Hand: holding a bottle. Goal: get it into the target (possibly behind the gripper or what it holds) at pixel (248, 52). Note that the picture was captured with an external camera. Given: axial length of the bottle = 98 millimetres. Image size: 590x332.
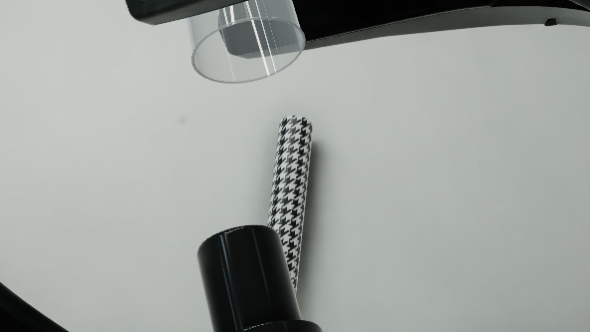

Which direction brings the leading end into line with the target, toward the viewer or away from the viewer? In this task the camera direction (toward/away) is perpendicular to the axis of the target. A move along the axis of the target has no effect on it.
Toward
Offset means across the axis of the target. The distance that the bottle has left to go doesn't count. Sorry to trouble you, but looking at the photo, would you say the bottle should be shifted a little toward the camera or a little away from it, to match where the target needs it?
toward
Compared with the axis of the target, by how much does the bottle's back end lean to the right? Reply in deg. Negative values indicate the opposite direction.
2
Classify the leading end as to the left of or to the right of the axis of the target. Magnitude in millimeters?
Left, 10 mm
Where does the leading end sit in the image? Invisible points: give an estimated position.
(237, 241)
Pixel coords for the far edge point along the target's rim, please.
(254, 80)
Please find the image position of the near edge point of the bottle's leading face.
(232, 224)
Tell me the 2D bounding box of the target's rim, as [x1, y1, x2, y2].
[195, 19, 302, 82]
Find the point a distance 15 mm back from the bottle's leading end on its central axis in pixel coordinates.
(254, 315)
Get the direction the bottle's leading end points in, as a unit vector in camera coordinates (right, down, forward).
[-0.22, -0.85, 0.48]
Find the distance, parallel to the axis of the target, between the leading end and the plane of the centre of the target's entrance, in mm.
34 mm
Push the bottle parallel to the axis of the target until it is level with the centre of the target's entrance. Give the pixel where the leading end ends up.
(204, 89)
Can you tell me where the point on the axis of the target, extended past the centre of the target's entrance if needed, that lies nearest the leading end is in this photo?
(285, 207)
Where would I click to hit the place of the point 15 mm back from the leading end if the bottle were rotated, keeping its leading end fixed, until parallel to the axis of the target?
(252, 315)
